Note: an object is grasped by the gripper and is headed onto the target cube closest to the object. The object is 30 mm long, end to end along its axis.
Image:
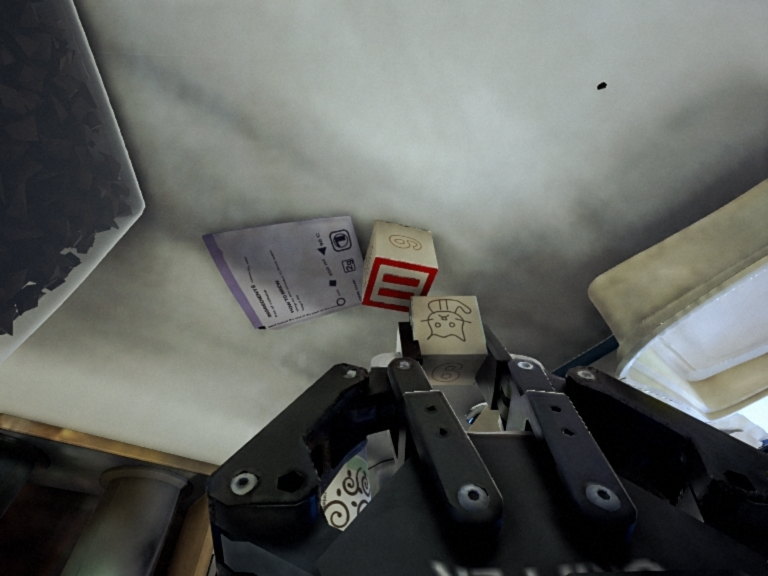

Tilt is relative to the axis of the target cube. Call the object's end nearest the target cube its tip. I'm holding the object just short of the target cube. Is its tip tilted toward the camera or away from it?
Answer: Toward the camera.
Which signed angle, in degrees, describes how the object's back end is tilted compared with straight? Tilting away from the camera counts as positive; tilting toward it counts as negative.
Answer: +9.1°
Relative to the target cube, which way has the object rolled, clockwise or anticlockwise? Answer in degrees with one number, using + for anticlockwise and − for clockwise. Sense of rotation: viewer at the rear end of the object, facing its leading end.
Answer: +14.5
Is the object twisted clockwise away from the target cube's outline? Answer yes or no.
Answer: No
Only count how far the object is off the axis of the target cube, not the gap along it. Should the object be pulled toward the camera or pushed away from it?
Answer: pulled
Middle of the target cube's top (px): (398, 288)
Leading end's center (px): (439, 314)
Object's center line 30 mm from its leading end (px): (446, 371)
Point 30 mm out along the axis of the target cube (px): (402, 337)
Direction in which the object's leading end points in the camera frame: [-0.01, -0.77, 0.63]
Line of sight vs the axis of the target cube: 41.4 degrees
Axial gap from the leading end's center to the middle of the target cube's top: 2.6 mm
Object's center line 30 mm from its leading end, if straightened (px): (448, 365)
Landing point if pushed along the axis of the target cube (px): (438, 310)
